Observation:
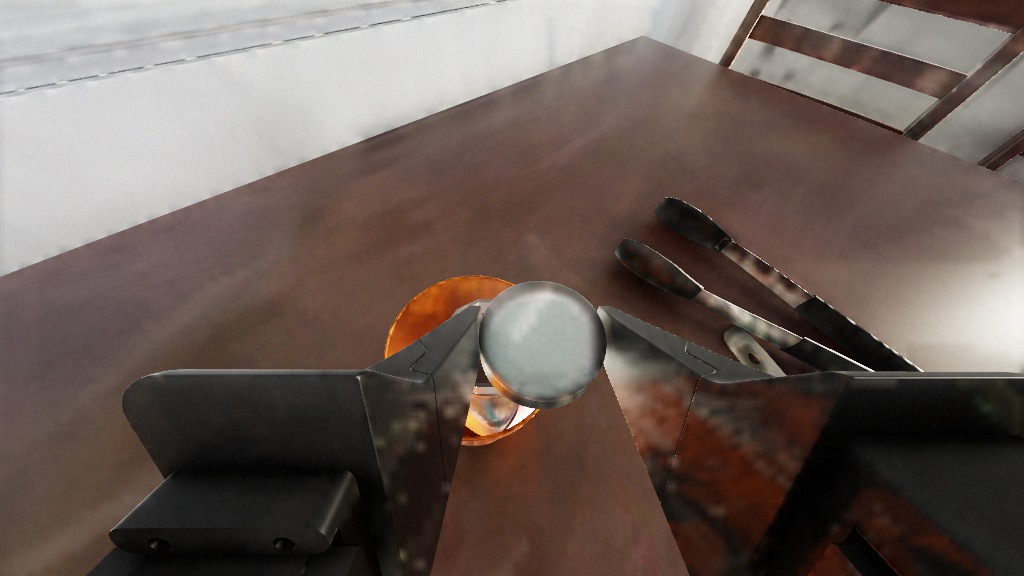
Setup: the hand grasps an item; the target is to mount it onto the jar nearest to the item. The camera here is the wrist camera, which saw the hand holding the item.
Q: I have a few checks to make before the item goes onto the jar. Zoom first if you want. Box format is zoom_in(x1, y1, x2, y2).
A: zoom_in(370, 200, 670, 500)
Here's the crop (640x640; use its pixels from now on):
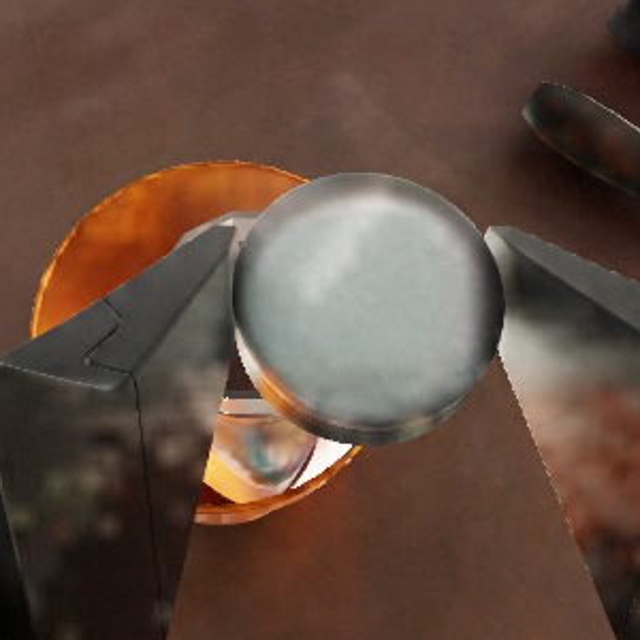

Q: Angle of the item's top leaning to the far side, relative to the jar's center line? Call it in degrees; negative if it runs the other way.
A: -1.4

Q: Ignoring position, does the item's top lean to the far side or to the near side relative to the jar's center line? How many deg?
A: 1.4° to the near side

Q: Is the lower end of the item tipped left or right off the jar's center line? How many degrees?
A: 3.7° right
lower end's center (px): (360, 315)
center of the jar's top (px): (254, 297)
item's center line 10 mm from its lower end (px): (366, 290)
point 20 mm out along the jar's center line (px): (258, 242)
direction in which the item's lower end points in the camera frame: [-0.02, 0.55, 0.84]
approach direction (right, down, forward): [-0.09, 0.55, 0.83]
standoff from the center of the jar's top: 4.2 mm
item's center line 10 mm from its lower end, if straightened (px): (371, 289)
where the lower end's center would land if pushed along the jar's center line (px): (356, 324)
